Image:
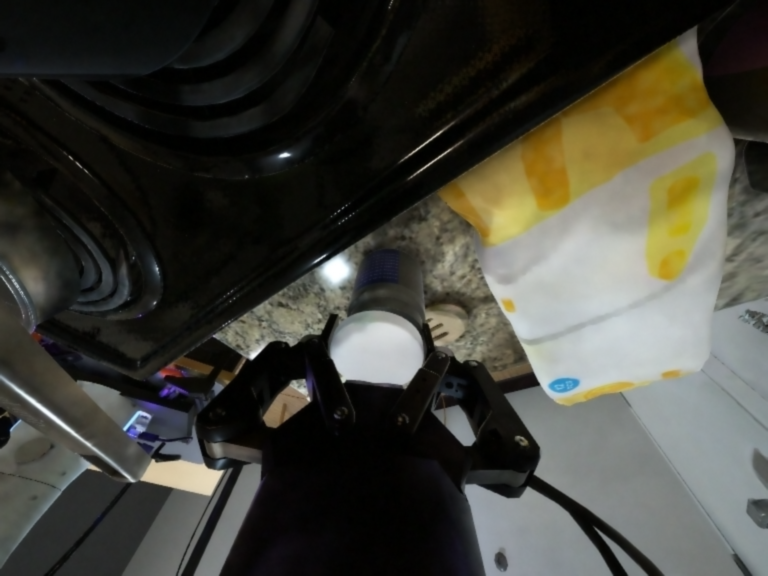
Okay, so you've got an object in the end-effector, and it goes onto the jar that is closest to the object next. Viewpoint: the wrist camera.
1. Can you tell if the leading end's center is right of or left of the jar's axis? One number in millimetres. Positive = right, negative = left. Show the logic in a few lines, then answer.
Leading end at (377, 347), jar at (384, 335)
Gap along the axis ≈ 11.3 mm
Pushed straight on, it lands at (379, 335)
Its miss has a component of 5.5 px left
Scale that way ≈ 1.32 px/mm
Offset = 5.5 / 1.32 = 4.2 mm
Answer: -4.2

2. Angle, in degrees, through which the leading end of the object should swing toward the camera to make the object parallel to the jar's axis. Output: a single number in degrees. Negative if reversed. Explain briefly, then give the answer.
Leading end at (377, 347)
10 mm back along its center line: (376, 357)
If it were straight, that would be at (376, 358)
The difference has a component of 1.1 px toward the camera
At about 0.88 px/mm, that's 1.1 / 0.88 = 1.2 mm
Its back end leans asin(1.2 / 10) = 7° that way, so its leading end points away from the camera
Answer: 7
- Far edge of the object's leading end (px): (374, 377)
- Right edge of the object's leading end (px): (423, 352)
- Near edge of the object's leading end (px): (381, 310)
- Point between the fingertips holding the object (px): (379, 325)
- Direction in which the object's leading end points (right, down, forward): [0.06, -0.51, 0.86]
